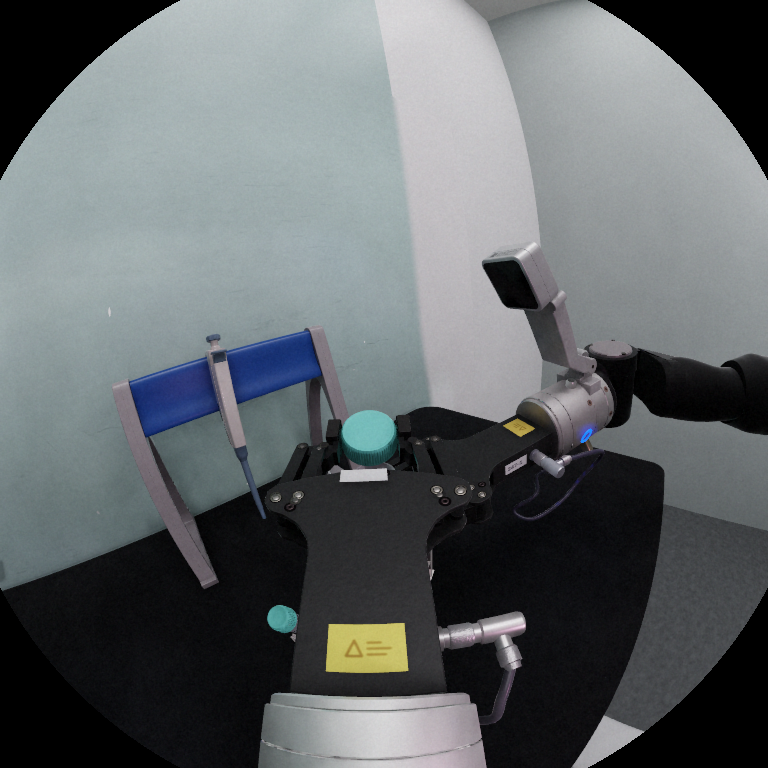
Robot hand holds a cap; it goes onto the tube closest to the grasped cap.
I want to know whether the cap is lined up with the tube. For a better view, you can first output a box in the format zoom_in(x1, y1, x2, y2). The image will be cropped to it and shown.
zoom_in(300, 380, 420, 500)
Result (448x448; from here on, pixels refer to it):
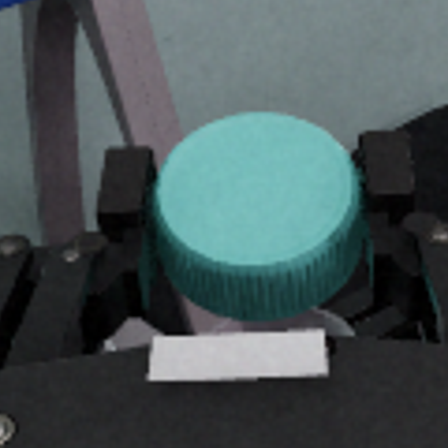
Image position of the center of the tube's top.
[274, 350]
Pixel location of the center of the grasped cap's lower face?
[260, 235]
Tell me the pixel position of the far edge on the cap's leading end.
[250, 158]
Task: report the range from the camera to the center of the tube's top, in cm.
19.4 cm
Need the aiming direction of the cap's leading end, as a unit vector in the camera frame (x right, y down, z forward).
[0.03, 0.73, 0.68]
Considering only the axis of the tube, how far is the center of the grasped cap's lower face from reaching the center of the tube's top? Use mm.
19.9 mm
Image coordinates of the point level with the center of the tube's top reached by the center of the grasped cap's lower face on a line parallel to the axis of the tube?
[275, 332]
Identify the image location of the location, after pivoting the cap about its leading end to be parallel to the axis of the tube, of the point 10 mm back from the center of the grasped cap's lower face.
[253, 183]
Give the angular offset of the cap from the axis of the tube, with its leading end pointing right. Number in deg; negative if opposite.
-1
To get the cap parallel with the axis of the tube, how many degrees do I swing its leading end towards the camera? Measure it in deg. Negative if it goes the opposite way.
24
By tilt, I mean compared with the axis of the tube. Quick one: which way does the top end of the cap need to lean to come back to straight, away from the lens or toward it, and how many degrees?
Away from the lens, 24°
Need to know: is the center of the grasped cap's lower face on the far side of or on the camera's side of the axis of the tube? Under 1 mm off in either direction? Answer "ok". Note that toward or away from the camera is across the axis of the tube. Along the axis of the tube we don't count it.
far side
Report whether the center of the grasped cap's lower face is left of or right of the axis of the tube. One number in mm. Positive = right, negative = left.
0.5
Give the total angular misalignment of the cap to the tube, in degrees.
24 degrees
